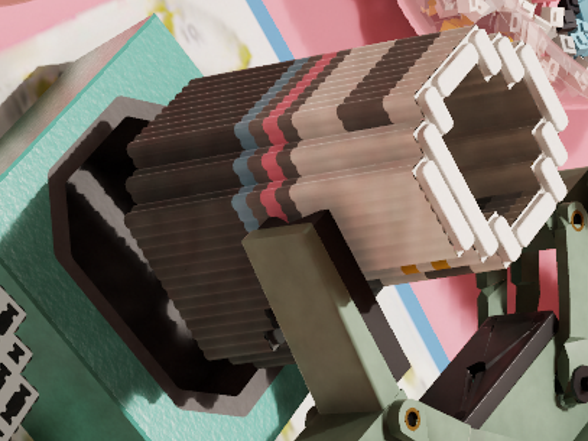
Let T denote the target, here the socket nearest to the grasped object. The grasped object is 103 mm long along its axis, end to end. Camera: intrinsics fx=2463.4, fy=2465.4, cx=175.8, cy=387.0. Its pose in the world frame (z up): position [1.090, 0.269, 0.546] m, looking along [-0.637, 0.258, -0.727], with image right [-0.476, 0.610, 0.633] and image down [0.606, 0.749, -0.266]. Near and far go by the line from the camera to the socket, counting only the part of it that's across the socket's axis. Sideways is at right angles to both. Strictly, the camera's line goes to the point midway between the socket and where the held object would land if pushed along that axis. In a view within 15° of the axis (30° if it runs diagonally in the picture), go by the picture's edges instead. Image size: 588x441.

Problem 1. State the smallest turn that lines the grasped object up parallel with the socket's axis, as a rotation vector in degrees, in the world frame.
[11, -5, 0]
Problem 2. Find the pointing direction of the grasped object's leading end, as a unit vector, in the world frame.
[-0.09, -0.19, -0.98]
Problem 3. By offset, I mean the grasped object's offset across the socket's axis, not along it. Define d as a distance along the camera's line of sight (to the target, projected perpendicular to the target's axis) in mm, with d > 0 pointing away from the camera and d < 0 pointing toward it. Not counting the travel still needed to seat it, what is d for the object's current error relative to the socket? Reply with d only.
3
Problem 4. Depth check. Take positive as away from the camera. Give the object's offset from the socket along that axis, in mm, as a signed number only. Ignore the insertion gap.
+3
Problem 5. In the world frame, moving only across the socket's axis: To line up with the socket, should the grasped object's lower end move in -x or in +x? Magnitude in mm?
+x, 3 mm
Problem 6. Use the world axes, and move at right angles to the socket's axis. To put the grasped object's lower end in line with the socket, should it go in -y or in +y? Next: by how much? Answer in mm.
+y, 2 mm
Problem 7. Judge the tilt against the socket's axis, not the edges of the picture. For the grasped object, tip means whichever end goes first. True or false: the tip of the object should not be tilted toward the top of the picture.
True
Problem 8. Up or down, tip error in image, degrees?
Up 12°
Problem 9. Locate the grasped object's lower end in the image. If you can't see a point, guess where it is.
[226, 224]
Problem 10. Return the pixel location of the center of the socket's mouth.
[181, 256]
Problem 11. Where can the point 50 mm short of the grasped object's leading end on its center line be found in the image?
[358, 204]
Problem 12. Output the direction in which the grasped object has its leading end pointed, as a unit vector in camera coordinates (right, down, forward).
[-0.69, 0.06, 0.72]
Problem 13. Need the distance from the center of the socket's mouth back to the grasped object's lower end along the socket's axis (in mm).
19 mm
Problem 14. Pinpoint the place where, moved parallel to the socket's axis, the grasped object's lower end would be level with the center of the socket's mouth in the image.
[183, 245]
